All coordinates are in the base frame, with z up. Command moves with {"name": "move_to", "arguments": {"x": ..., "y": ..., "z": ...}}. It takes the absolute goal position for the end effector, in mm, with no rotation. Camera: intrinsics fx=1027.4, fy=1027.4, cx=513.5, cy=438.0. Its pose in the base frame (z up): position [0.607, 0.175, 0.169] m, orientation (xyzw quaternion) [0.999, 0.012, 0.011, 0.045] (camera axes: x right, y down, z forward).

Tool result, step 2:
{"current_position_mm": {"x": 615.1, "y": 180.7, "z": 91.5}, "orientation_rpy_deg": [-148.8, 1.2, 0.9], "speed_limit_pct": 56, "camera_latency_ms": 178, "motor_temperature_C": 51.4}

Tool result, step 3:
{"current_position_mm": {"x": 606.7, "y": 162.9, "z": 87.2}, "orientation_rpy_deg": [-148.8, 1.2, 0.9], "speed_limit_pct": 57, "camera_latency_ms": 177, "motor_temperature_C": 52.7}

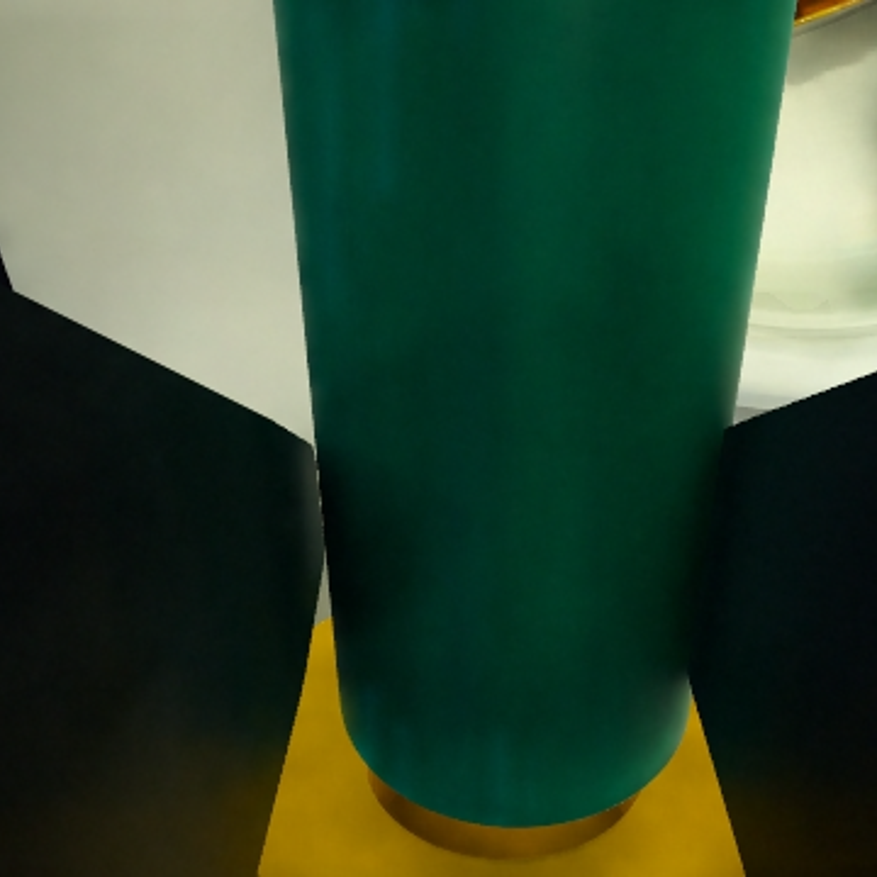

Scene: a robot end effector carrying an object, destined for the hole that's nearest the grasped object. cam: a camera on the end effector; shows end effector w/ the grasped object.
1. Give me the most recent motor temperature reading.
52.7 C

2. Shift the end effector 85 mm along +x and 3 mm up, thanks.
{"name": "move_to", "arguments": {"x": 691.7, "y": 162.9, "z": 90.2}}

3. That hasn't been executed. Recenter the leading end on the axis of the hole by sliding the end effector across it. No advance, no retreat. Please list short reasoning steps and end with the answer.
Now at {"x": 606.7, "y": 162.9, "z": 87.2}
Move by {"x": -0.2, "y": 7.6, "z": -19.4}
x: 606.7 - 0.2 = 606.5
y: 162.9 + 7.6 = 170.5
z: 87.2 - 19.4 = 67.8
=> {"name": "move_to", "arguments": {"x": 606.5, "y": 170.5, "z": 67.8}}
